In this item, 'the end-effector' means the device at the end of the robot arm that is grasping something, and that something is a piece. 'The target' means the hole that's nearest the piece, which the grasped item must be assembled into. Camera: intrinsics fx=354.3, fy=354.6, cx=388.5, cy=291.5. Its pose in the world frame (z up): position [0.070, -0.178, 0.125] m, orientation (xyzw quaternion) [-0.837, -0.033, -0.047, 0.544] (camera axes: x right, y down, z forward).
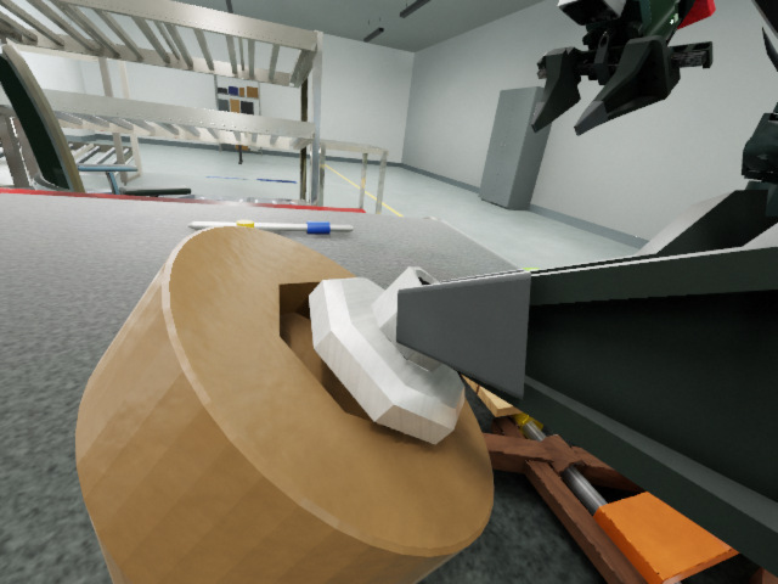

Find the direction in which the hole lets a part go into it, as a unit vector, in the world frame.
[-0.56, -0.05, -0.82]
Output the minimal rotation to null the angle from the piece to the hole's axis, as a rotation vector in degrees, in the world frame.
[-1, -1, 1]
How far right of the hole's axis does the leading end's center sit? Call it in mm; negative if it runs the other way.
6
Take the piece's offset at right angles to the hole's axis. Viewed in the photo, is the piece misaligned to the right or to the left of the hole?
Right
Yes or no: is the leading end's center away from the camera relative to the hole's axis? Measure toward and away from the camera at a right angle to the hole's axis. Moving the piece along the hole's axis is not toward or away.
No
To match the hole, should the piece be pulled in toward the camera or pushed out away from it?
Pushed out
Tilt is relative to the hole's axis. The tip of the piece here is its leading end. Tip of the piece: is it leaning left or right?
Left.
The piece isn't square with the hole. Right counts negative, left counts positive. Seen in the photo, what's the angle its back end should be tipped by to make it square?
2°
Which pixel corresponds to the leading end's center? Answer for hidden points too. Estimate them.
[382, 357]
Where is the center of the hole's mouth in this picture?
[360, 347]
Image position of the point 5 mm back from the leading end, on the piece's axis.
[394, 345]
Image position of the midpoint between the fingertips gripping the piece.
[416, 315]
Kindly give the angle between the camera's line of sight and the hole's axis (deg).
65°
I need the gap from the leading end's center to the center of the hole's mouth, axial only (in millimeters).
3 mm
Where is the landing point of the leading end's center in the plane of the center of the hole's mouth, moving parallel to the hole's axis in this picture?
[373, 366]
